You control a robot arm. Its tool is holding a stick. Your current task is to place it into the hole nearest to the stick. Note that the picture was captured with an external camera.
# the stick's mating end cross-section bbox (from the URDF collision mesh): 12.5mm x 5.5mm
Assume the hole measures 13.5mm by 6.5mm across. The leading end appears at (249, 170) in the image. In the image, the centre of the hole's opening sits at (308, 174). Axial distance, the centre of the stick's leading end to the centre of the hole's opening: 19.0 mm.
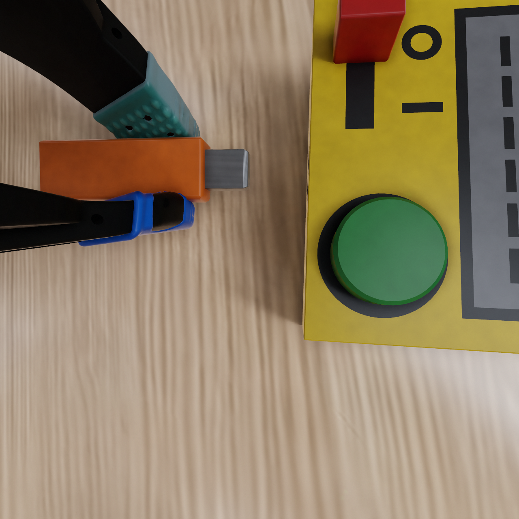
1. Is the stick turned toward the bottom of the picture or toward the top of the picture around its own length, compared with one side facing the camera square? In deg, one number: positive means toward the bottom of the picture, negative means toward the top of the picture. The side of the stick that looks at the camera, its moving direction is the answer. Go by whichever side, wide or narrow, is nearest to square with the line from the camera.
-12
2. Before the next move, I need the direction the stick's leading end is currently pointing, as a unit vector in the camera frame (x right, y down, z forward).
[0.99, 0.02, -0.12]
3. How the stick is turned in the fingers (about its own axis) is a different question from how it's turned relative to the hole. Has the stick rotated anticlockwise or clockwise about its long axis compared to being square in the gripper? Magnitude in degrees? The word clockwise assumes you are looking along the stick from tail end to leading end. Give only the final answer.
clockwise, 11 deg
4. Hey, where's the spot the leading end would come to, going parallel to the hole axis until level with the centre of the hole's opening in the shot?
(308, 169)
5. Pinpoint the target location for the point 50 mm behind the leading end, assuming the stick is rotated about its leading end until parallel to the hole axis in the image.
(106, 170)
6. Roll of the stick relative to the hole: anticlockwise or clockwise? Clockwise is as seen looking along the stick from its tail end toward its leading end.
clockwise
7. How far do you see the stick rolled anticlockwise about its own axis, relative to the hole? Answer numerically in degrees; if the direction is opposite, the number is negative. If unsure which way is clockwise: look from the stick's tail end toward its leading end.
-10
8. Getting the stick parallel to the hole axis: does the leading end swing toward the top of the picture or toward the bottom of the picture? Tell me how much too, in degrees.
0 deg
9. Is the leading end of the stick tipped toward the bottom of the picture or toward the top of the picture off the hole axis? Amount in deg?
0 deg
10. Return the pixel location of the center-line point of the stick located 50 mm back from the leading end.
(105, 171)
